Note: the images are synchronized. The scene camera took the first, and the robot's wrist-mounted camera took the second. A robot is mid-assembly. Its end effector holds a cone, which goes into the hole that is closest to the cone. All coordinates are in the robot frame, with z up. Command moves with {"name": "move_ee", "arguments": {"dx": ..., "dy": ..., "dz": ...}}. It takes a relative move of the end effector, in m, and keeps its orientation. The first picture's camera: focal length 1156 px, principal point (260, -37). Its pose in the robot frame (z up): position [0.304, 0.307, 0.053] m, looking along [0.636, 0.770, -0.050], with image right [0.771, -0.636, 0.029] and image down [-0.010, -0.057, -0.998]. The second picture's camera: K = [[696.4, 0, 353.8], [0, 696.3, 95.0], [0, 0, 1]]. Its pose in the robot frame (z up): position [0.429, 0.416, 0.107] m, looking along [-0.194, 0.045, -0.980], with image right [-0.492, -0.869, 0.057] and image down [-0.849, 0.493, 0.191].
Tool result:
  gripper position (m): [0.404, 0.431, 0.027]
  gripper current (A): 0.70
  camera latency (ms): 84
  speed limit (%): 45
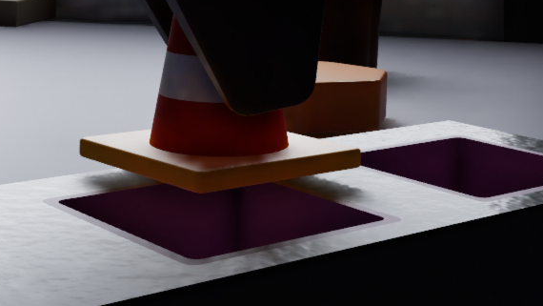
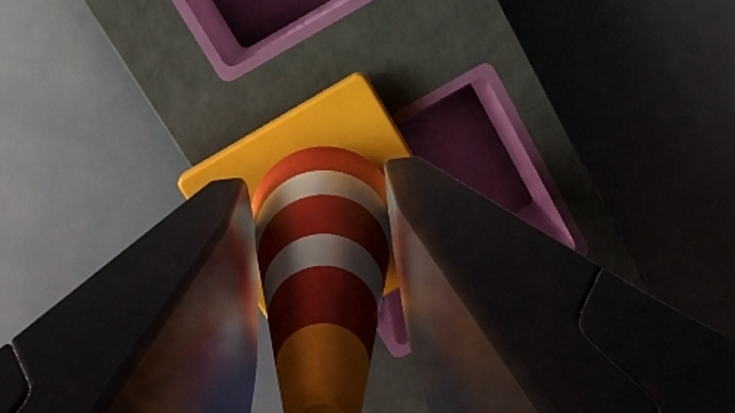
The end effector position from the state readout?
[0.404, 0.431, 0.027]
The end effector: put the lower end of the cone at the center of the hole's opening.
{"name": "move_ee", "arguments": {"dx": -0.010, "dy": -0.013, "dz": -0.002}}
